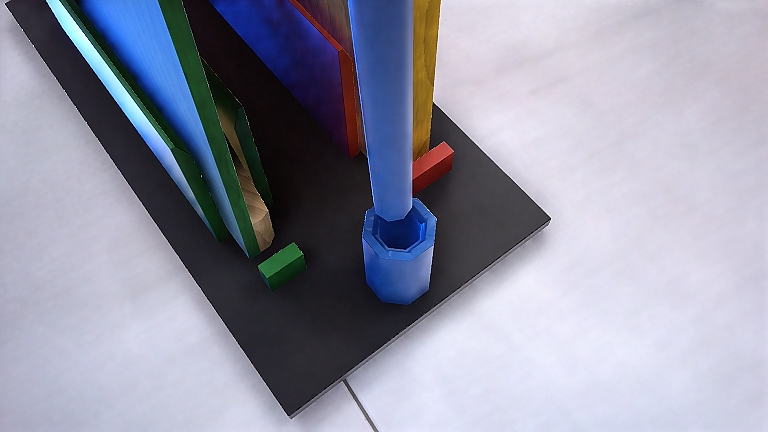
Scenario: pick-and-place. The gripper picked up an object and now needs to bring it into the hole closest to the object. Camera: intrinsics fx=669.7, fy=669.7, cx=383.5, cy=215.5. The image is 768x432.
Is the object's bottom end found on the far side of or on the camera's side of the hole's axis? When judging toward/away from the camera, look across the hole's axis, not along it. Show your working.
Leading end at [392, 208], hole at [399, 227]
Gap along the axis ≈ 3.6 mm
Pushed straight in, it lands at [392, 215]
Its miss has a component of 12.2 px away from the camera
Scale that way ≈ 3.5 px/mm
Offset = 12.2 / 3.5 = 3.5 mm
Answer: Far side
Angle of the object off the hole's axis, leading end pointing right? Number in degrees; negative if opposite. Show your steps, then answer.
Leading end at [392, 208]
50 mm back along its center line: [386, 101]
If it were straight, that would be at [392, 76]
The difference has a component of 6.0 px left
At about 5.5 px/mm, that's 6.0 / 5.5 = 1.1 mm
Its rear end leans asin(1.1 / 50) = 1° that way, so its leading end points right
Answer: 1
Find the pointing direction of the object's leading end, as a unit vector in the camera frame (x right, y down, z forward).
[0.04, 0.37, 0.93]
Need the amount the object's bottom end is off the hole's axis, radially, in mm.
3.9 mm
